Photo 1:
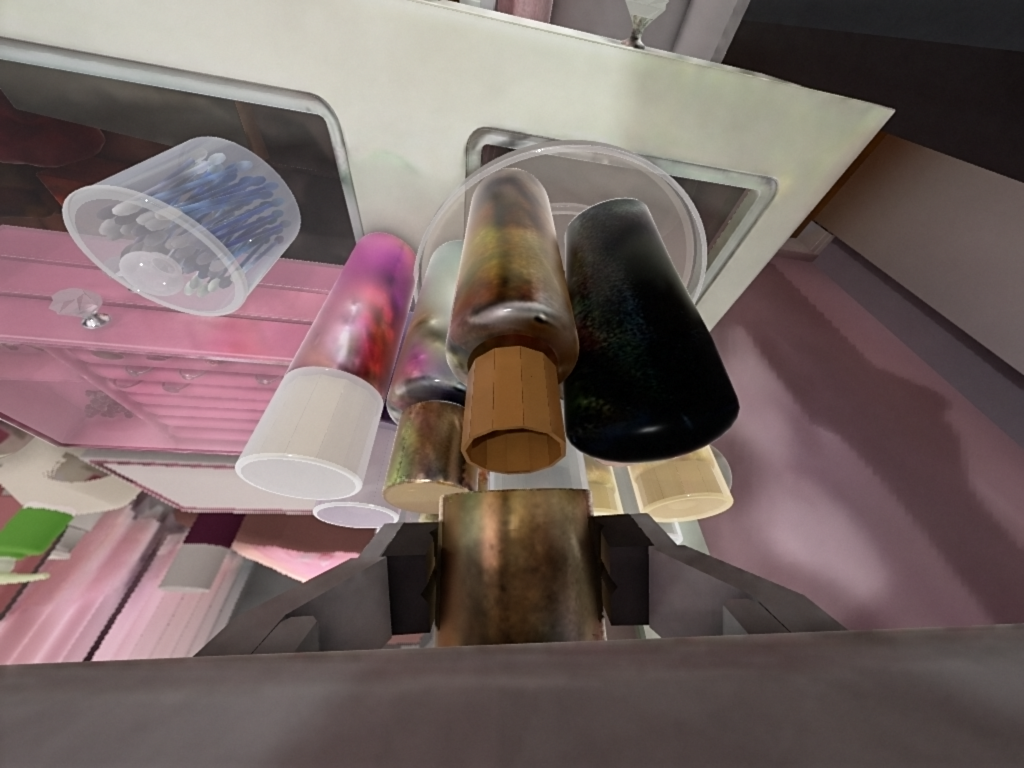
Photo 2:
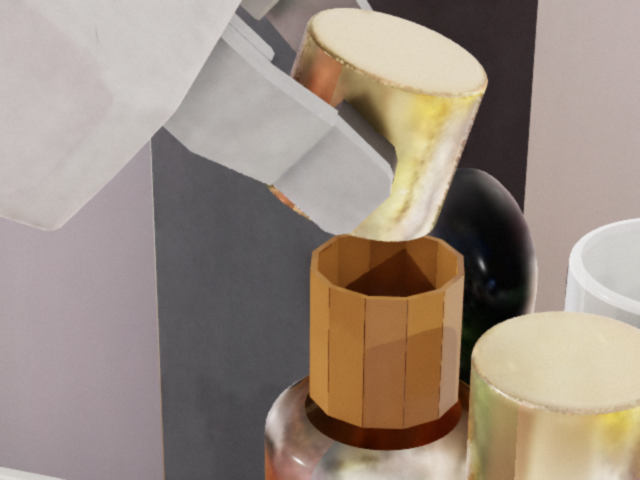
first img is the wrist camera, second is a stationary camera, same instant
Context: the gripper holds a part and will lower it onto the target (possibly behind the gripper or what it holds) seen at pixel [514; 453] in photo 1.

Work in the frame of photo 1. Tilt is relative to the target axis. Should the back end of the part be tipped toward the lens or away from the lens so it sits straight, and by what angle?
Toward the lens, 17°
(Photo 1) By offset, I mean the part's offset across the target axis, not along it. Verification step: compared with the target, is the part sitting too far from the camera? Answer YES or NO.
NO
